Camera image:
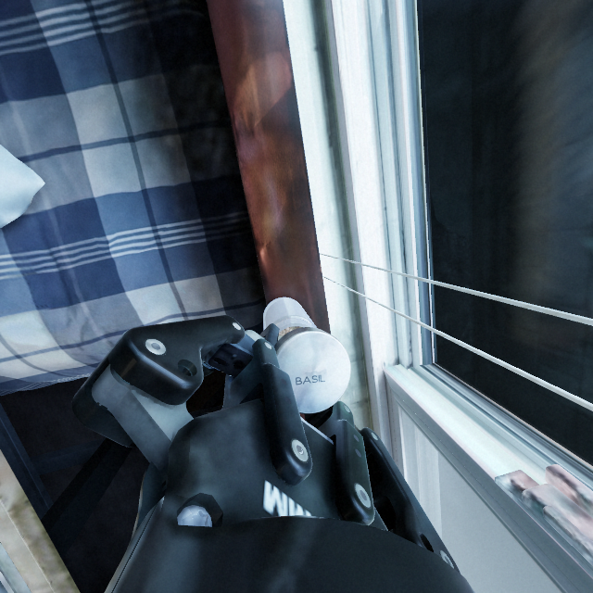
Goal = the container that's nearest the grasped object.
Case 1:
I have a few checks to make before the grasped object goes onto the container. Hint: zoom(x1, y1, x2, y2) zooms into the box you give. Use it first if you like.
zoom(220, 240, 390, 410)
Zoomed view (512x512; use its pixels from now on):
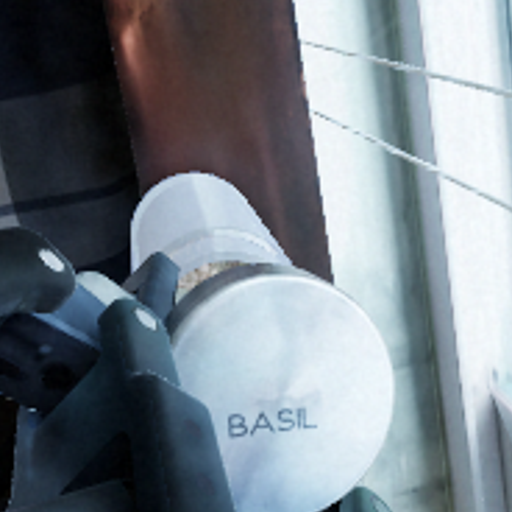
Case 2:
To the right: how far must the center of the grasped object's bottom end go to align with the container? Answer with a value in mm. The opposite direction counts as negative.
-3.1
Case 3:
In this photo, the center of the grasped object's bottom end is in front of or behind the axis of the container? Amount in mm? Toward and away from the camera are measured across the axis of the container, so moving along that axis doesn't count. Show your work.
Leading end at (259, 378), container at (226, 330)
Gap along the axis ≈ 31.9 mm
Pushed straight on, it lands at (234, 314)
Its miss has a component of 12.7 px toward the viewer
Scale that way ≈ 4.01 px/mm
Offset = 12.7 / 4.01 = 3.2 mm
Answer: in front, 3.2 mm
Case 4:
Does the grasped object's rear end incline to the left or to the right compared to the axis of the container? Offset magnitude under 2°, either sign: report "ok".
right
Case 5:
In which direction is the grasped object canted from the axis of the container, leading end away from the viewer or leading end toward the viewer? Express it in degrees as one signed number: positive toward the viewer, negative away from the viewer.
-8
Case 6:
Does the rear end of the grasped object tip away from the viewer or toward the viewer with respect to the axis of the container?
toward
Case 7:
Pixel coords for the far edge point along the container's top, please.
(251, 401)
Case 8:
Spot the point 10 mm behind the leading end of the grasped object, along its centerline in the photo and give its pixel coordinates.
(273, 394)
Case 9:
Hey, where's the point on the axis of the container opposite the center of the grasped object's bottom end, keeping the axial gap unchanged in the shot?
(248, 398)
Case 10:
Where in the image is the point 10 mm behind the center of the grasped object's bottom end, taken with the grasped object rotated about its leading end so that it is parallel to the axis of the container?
(269, 404)
